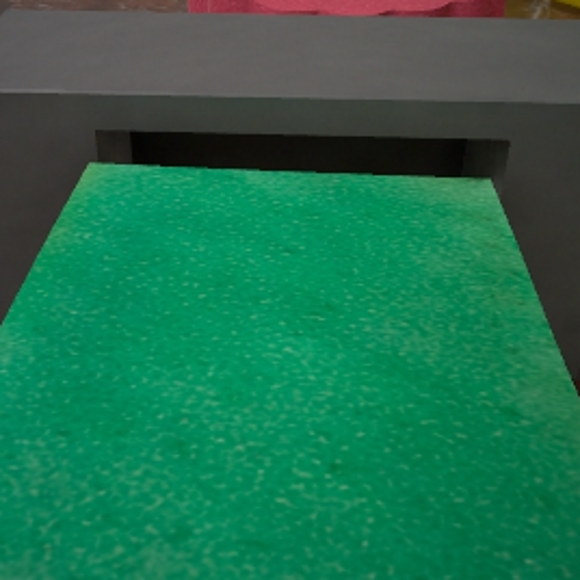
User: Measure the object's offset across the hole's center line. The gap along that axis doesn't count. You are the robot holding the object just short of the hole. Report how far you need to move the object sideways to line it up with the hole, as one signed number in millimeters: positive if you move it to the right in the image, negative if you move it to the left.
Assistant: +2.4 mm

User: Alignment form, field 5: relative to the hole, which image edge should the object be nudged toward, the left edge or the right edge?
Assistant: Right edge

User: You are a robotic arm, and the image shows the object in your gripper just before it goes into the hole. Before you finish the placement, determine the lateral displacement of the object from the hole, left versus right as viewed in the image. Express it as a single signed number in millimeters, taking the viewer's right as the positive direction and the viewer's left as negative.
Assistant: -2.4 mm

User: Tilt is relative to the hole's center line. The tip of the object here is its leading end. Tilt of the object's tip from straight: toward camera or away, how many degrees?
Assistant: Away, 4.5°
